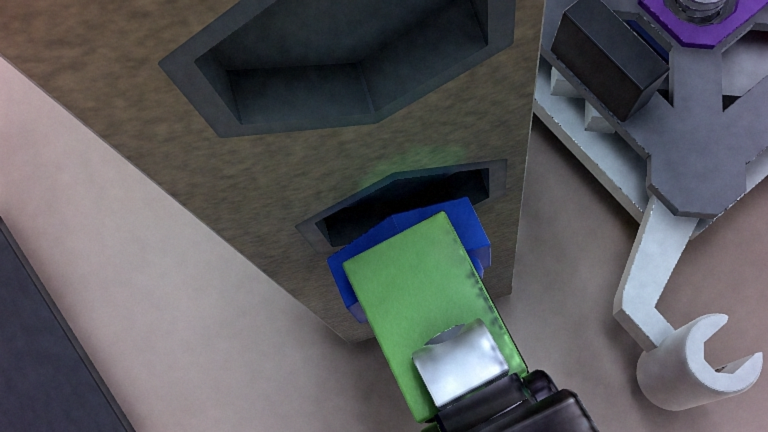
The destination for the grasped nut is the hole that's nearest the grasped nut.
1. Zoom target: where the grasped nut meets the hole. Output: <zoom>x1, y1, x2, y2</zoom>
<zoom>240, 50, 570, 380</zoom>
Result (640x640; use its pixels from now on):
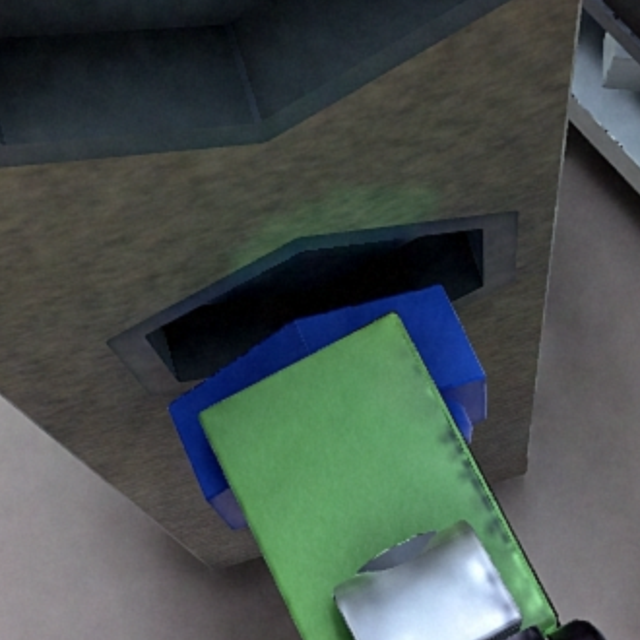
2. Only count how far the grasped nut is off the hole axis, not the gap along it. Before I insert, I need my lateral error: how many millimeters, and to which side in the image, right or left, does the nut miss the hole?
3 mm, left
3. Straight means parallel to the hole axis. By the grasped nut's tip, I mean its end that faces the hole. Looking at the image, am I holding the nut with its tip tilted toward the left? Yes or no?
Yes
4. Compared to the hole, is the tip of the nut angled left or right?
Left.
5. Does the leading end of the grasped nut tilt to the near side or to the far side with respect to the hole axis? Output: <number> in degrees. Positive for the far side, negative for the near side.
1
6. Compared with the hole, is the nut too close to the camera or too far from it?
Too far
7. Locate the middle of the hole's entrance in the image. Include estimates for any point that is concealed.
[322, 309]
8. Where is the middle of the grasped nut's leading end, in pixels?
[312, 366]
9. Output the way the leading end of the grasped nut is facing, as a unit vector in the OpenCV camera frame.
[-0.39, -0.87, 0.31]
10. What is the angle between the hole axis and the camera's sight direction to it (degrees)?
73
